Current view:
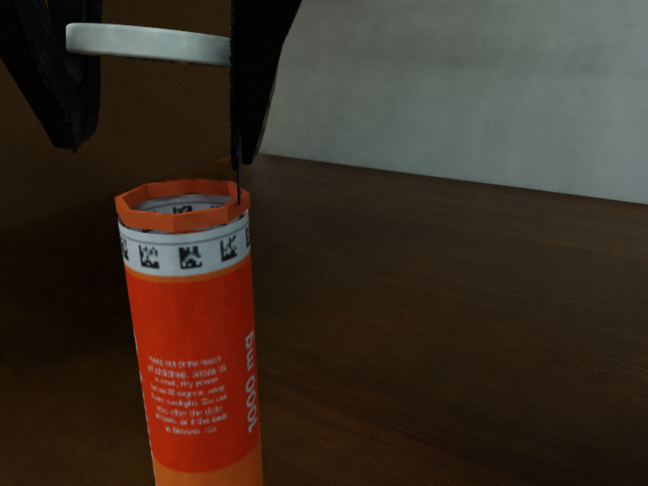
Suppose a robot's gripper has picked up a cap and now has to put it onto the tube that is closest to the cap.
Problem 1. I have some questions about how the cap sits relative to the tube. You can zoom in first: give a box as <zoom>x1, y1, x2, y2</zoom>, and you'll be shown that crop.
<zoom>50, 0, 340, 290</zoom>
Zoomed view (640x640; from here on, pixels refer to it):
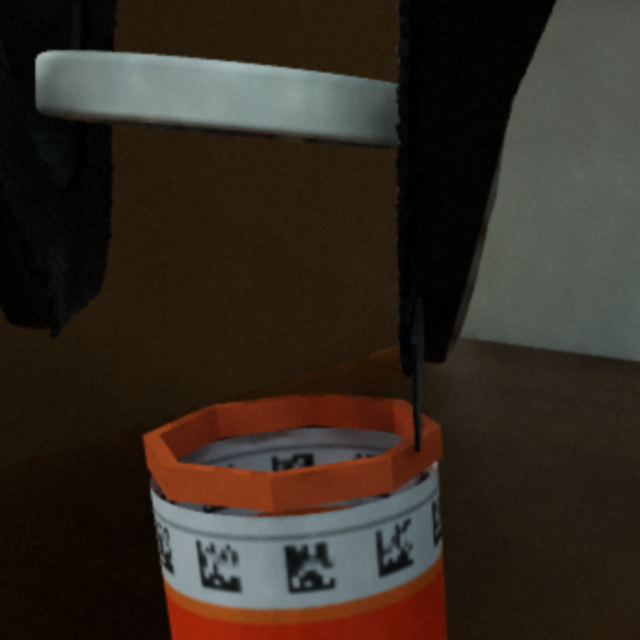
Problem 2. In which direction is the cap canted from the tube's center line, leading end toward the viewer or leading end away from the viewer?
toward
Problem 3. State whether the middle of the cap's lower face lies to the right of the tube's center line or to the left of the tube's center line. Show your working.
Leading end at [243, 134], tube at [292, 430]
Gap along the axis ≈ 28.0 mm
Pushed straight on, it lands at [274, 435]
Its miss has a component of 18.8 px to the left
Scale that way ≈ 10.54 px/mm
Offset = 18.8 / 10.54 = 1.8 mm
Answer: left
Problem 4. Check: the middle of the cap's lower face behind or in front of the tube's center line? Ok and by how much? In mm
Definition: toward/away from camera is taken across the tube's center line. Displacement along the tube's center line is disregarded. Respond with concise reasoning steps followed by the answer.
Leading end at [243, 134], tube at [292, 430]
Gap along the axis ≈ 28.0 mm
Pushed straight on, it lands at [274, 435]
Its miss has a component of 3.5 px toward the viewer
Scale that way ≈ 2.89 px/mm
Offset = 3.5 / 2.89 = 1.2 mm
Answer: in front, 1.2 mm
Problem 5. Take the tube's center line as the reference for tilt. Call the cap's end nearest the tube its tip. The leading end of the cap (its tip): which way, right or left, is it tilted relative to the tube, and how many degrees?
Left, 7°
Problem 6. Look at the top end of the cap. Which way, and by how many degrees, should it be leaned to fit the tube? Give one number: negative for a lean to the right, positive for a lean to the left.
+7°
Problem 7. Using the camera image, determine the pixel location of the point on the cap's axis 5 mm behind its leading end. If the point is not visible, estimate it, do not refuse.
[244, 75]
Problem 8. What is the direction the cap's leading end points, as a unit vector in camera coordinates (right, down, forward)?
[-0.09, 0.96, 0.25]
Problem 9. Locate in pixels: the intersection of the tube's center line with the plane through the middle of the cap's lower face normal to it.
[263, 132]
